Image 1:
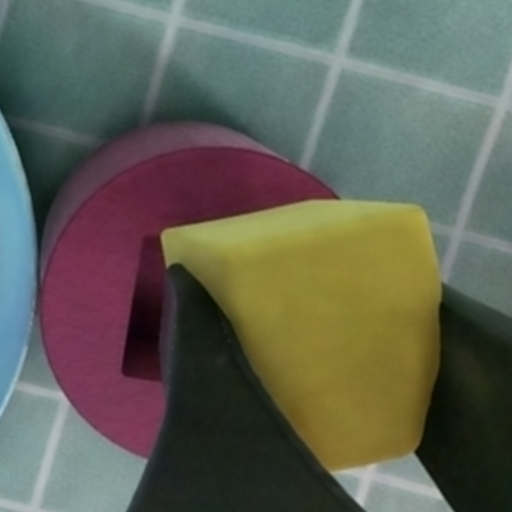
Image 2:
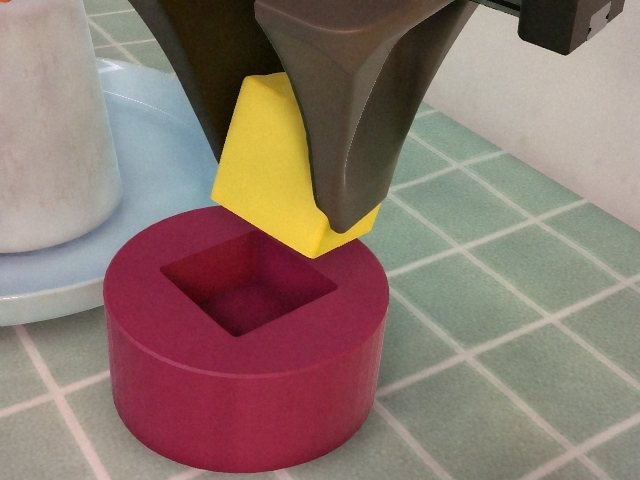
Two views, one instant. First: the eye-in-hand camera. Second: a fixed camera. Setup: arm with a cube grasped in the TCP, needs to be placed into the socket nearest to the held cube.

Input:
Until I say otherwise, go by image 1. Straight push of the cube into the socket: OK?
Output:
No. Swing the cube's tail end 6° left and 15° toward the bottom of the picture, pivoting on its leading end. Twist it 16° clockwise, as seen from its tail end. Shift the cube 0.4 cm left and 1.2 cm toward the bottom of the picture. Then slide it straight in.

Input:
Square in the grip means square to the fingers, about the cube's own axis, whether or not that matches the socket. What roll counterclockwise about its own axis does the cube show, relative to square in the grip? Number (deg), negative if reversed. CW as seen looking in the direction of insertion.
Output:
9
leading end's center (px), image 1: [257, 298]
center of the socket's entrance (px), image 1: [210, 314]
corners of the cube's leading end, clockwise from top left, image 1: [157, 226], [319, 198], [357, 373], [190, 405]
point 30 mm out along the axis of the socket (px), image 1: [252, 391]
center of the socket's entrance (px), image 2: [248, 278]
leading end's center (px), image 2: [292, 214]
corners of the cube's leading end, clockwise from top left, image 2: [207, 197], [277, 175], [372, 229], [311, 259]
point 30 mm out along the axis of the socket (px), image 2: [251, 186]
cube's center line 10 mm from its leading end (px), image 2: [304, 182]
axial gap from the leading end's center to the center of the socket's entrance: 1.8 cm
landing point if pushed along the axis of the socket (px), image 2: [289, 267]
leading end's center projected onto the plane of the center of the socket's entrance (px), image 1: [230, 263]

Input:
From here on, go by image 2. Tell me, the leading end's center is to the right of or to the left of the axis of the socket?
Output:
right

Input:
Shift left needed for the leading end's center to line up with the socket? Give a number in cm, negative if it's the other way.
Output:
1.1

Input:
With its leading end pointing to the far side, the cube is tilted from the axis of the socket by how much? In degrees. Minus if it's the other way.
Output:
-8

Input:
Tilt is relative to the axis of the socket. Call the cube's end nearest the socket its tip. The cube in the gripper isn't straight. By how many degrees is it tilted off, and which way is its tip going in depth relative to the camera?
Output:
8°, tip toward the camera
